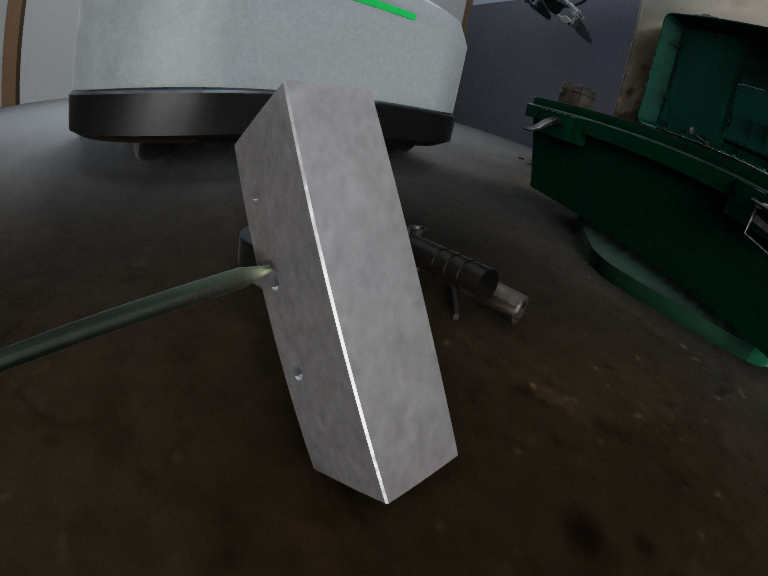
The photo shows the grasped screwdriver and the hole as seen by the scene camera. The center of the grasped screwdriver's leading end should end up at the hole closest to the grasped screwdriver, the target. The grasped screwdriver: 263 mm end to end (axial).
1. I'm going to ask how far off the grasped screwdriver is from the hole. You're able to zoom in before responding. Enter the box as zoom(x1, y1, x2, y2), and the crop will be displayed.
zoom(170, 200, 330, 360)
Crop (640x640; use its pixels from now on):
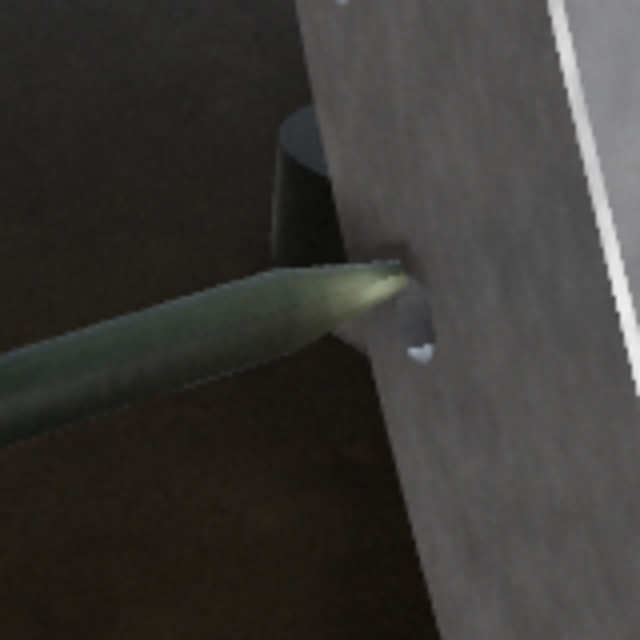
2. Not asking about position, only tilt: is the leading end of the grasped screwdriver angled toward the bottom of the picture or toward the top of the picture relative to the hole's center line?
up
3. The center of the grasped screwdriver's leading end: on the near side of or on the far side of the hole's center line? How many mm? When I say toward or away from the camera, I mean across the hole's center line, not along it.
near side, 5.4 mm
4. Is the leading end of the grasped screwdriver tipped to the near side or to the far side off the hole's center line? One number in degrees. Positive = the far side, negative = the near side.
-8
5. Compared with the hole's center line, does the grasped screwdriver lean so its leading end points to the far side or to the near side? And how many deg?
near side, 8°
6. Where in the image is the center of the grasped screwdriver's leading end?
(402, 275)
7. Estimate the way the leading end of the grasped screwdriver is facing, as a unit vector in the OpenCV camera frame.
[0.81, -0.29, 0.51]
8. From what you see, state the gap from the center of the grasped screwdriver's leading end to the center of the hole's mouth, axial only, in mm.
2.8 mm
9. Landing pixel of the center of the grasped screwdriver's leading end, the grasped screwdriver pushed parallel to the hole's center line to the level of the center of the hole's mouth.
(436, 268)
